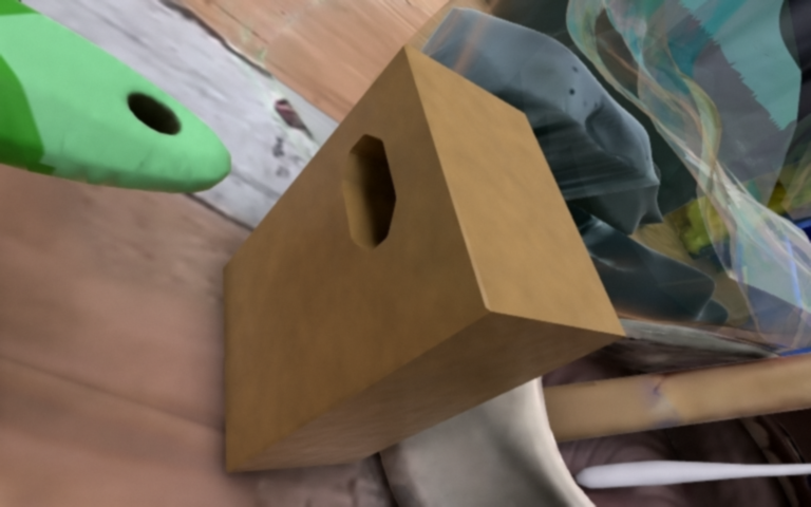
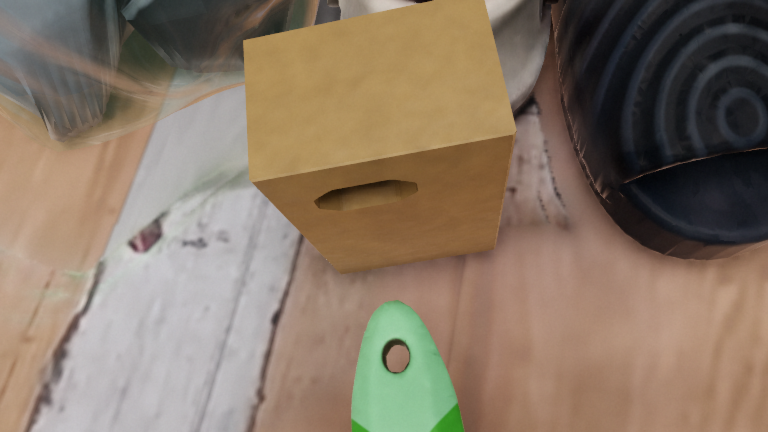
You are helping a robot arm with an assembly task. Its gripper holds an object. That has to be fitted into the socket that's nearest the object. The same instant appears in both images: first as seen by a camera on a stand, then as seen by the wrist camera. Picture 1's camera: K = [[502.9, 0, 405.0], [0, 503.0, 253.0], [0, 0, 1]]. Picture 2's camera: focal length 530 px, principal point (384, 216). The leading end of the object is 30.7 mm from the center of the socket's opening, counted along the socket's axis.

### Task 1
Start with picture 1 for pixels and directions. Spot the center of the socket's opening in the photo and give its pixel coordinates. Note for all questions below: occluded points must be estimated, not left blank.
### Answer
(366, 190)
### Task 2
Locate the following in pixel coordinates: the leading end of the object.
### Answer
(226, 168)
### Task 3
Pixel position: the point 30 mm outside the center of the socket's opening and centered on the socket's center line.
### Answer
(237, 147)
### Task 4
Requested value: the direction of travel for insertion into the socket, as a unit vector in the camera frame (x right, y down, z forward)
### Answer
[0.76, 0.19, 0.62]
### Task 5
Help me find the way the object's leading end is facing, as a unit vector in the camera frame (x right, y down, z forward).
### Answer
[0.66, 0.26, 0.71]
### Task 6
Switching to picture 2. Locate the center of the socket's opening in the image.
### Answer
(366, 196)
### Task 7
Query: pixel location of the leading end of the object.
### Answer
(391, 302)
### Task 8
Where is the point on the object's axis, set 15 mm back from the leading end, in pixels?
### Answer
(398, 357)
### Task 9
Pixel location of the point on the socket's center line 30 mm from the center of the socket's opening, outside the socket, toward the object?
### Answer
(379, 299)
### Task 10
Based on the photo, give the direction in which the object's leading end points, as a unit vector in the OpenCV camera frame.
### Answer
[-0.11, -0.87, 0.49]
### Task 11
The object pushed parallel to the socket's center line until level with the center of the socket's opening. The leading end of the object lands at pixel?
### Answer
(377, 199)
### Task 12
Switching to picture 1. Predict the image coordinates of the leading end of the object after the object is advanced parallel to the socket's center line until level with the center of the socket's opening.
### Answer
(359, 209)
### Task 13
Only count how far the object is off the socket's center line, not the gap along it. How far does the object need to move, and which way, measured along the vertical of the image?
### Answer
4.5 mm toward the top
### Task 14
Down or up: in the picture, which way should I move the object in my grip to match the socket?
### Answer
up
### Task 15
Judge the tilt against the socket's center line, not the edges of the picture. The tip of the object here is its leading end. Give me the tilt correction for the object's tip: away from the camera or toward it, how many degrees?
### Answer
Toward the camera, 6°
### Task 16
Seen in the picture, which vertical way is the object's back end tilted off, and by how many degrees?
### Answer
Up, 6°
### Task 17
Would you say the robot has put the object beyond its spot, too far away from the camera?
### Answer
Yes
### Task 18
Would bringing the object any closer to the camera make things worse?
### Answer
No
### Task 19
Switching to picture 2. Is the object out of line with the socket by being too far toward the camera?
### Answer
No
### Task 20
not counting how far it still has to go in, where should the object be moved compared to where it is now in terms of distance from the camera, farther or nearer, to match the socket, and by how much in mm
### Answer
nearer, 3.3 mm
